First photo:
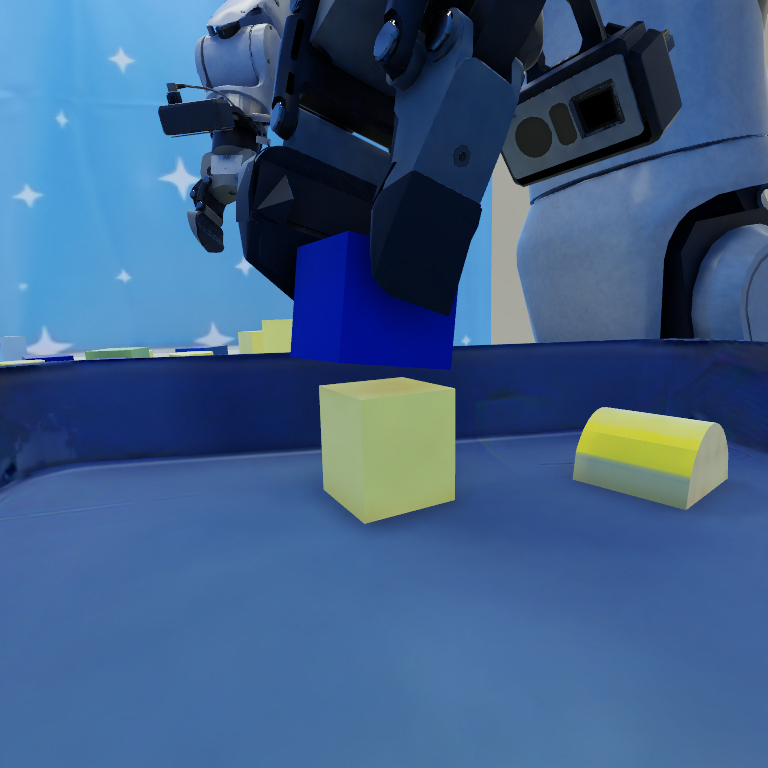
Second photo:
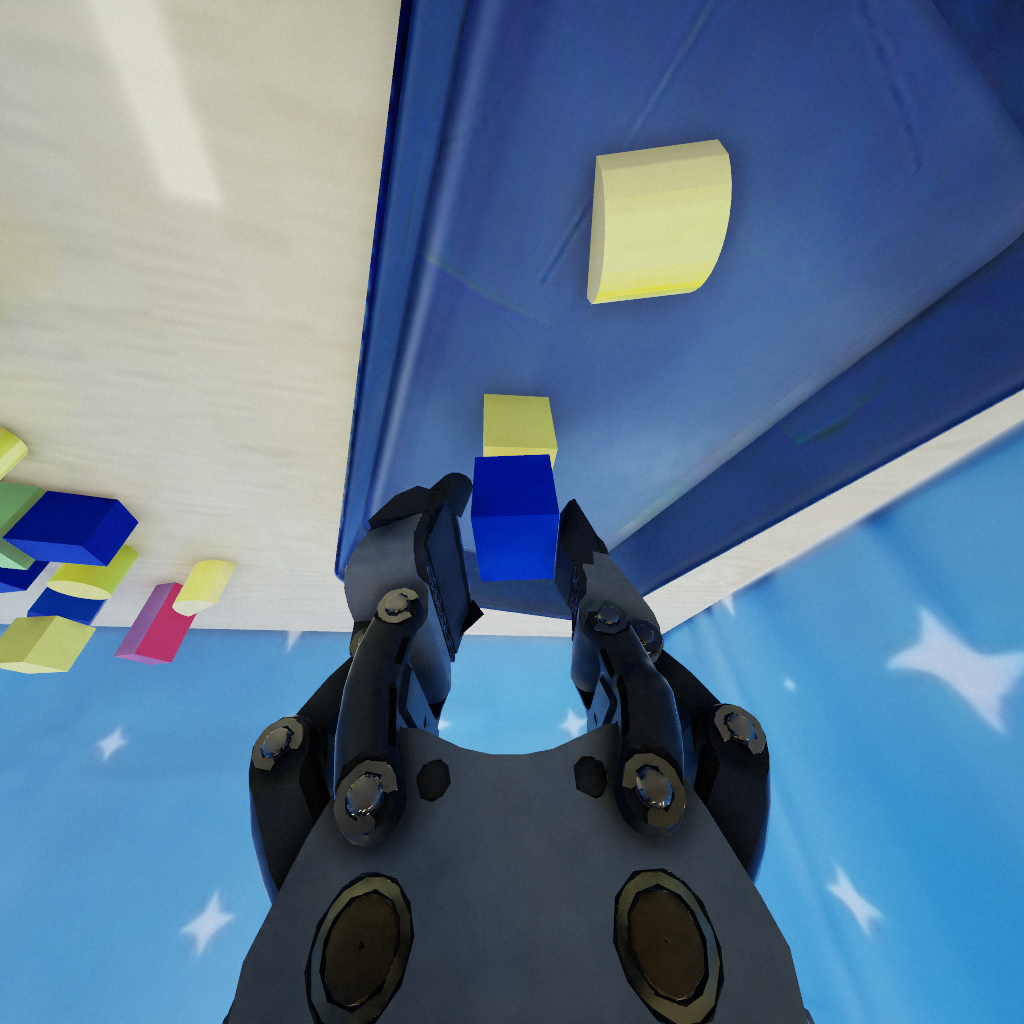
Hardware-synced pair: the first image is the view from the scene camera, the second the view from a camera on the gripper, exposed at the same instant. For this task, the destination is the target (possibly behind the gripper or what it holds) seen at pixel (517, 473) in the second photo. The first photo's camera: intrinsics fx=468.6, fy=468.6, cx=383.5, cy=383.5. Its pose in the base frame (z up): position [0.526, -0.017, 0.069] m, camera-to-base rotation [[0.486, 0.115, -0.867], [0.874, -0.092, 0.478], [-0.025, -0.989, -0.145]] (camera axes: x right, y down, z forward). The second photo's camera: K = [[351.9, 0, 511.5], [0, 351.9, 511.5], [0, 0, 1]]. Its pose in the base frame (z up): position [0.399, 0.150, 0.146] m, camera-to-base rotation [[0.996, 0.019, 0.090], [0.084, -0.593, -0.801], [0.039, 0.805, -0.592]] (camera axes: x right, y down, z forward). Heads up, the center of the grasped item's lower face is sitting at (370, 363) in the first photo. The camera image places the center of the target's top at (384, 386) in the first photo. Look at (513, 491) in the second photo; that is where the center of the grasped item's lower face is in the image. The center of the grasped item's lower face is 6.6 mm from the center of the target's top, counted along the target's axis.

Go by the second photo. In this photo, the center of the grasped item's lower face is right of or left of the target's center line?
Left
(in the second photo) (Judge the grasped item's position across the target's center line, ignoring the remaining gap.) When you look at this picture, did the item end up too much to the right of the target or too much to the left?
left
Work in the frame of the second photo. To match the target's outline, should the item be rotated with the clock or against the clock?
with
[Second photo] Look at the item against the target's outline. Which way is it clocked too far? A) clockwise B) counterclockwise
B
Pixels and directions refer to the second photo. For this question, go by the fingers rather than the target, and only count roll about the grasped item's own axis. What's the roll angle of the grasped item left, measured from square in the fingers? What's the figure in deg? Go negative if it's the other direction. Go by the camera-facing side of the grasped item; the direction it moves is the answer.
0
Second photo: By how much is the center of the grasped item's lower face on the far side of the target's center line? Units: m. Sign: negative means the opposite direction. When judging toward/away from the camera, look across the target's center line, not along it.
0.0030
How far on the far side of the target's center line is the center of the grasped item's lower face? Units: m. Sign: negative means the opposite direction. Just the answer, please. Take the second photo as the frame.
0.0030
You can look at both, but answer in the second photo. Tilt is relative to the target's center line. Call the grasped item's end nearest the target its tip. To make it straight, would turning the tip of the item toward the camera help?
Yes
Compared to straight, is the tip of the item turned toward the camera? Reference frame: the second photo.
No
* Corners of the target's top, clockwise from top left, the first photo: (317, 385), (402, 377), (456, 387), (360, 399)
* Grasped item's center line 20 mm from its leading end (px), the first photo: (375, 290)
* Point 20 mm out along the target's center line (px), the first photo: (382, 313)
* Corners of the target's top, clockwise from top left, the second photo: (484, 446), (558, 448), (546, 496), (482, 495)
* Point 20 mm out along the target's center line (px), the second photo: (520, 513)
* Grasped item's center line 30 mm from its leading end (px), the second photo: (516, 551)
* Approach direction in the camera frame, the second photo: [-0.04, -0.80, 0.59]
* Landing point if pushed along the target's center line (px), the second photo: (512, 478)
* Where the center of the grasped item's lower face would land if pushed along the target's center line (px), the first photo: (370, 387)
